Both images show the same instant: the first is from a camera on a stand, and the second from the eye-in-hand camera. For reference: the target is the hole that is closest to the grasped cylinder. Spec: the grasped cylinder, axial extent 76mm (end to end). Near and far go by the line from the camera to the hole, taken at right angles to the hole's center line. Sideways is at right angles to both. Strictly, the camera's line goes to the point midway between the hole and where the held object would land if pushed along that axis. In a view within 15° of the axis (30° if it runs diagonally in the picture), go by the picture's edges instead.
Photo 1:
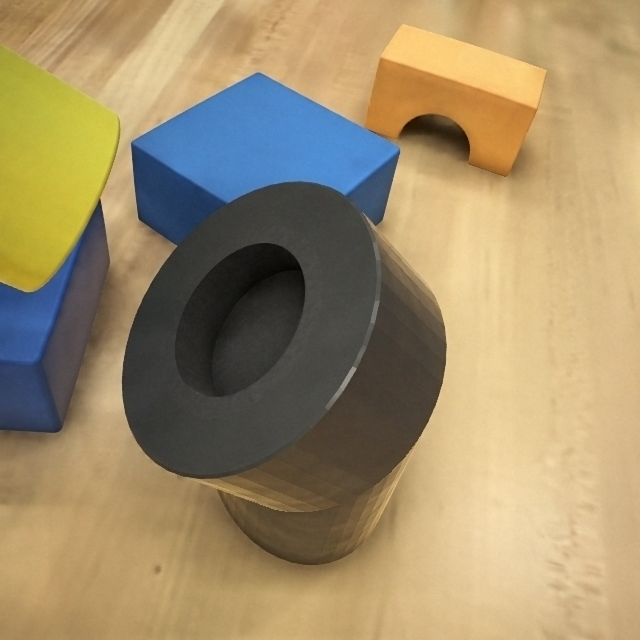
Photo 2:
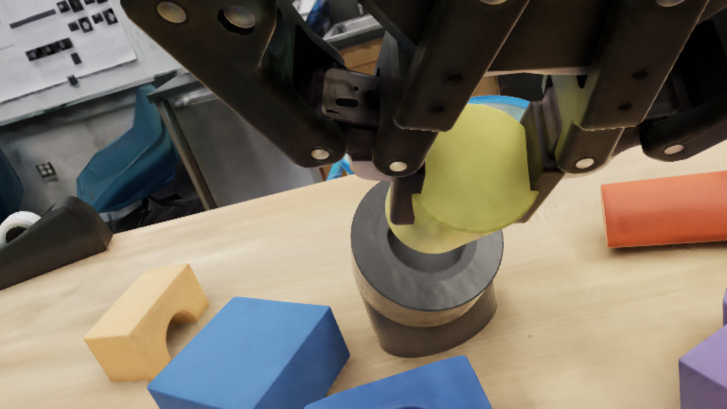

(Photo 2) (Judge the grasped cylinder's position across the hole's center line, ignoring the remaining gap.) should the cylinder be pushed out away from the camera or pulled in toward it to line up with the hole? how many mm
pushed out away from the camera, 7.2 mm
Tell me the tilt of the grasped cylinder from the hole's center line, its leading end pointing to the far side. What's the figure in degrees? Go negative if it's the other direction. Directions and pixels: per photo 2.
14
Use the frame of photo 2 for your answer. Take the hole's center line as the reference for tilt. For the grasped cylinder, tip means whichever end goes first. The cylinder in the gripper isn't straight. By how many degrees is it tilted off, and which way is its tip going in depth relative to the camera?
14°, tip away from the camera
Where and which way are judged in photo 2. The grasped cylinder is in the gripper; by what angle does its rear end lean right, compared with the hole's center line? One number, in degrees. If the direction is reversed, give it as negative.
6
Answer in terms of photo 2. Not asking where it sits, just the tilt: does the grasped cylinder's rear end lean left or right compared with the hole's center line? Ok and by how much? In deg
6° right
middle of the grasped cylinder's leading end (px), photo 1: [71, 202]
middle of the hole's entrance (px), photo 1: [236, 316]
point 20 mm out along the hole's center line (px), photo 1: [178, 277]
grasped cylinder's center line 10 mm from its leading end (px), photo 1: [21, 177]
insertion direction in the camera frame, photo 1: [0.54, 0.42, 0.73]
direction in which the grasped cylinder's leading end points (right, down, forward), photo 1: [0.73, 0.37, 0.57]
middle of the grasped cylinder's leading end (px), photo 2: [431, 209]
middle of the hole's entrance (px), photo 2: [427, 235]
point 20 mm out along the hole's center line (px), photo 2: [432, 219]
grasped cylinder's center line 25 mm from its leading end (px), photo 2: [441, 197]
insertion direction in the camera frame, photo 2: [-0.01, 0.42, 0.91]
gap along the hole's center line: 45.2 mm
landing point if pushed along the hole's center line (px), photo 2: [419, 246]
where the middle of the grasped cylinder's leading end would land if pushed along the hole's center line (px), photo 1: [221, 303]
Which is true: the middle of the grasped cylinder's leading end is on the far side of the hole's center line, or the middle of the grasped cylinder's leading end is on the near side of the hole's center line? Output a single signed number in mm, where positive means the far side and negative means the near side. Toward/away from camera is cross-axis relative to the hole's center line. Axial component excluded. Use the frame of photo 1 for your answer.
7.4
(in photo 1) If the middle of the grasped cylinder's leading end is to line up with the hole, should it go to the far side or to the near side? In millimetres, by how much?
7.4 mm to the near side
